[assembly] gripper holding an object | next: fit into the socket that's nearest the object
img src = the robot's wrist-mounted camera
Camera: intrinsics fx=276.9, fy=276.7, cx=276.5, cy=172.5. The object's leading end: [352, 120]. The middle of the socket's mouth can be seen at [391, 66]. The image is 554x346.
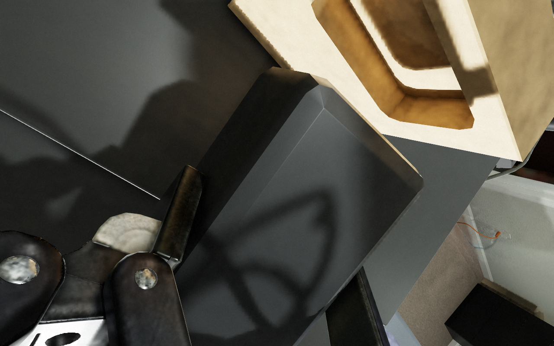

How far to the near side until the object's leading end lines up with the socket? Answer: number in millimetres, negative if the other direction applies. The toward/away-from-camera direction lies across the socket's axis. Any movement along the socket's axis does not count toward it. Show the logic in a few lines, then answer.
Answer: Leading end at [352, 120], socket at [391, 66]
Gap along the axis ≈ 27.2 mm
Pushed straight in, it lands at [393, 66]
Its miss has a component of 0.7 px to the near side
Scale that way ≈ 1.56 px/mm
Offset = 0.7 / 1.56 = 0.4 mm
Answer: -0.4
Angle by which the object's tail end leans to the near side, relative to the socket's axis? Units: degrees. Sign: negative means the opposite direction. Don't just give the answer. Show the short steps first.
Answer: If it were straight, the object would be seen about 69° from end-on
It's seen about 79° from end-on
Its tail end leans 79 - 69 = 10° to the far side, so its leading end points to the near side
Answer: -10
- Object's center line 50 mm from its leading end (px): [277, 220]
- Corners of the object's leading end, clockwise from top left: [277, 64], [325, 72], [426, 175], [367, 146]
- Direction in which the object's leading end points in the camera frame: [0.59, -0.80, -0.12]
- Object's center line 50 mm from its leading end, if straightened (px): [275, 224]
